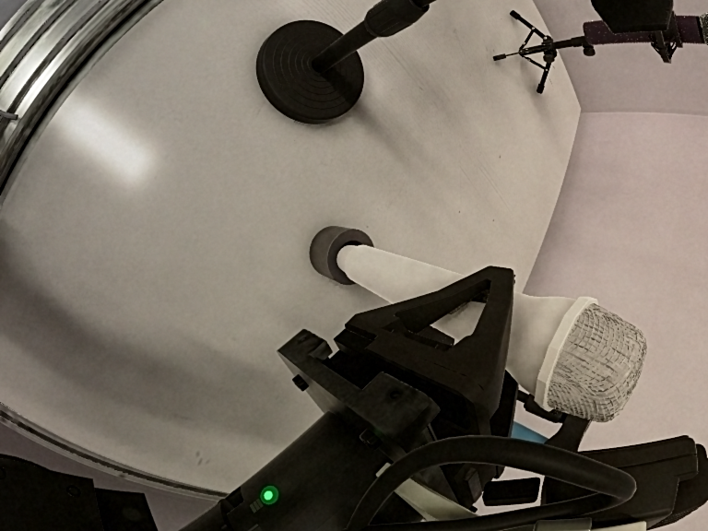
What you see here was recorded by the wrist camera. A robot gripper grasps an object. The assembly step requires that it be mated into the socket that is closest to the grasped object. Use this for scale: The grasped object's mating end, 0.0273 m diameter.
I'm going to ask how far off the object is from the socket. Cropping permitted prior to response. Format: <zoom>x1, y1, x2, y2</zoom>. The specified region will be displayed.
<zoom>260, 190, 420, 350</zoom>
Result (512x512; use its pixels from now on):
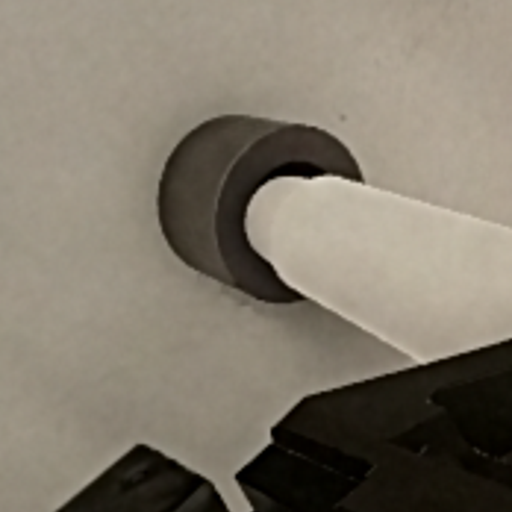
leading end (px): (282, 218)
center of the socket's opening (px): (294, 215)
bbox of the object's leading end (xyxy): [243, 175, 320, 260]
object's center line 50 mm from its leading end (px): (378, 259)
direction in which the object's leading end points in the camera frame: [-0.47, -0.21, 0.86]
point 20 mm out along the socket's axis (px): (334, 227)
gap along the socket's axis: 4 mm
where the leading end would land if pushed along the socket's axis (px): (276, 216)
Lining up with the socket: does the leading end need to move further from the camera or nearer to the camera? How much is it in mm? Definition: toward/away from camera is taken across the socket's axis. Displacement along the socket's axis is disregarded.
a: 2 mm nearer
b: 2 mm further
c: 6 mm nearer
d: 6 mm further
d
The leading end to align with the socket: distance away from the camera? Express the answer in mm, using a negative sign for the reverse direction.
6
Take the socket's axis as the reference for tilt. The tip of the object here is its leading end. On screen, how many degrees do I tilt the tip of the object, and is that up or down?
2.8°, down
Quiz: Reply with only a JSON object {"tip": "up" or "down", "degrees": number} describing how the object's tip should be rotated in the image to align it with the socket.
{"tip": "down", "degrees": 2.8}
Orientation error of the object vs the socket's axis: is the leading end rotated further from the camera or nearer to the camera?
further
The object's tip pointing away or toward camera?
away
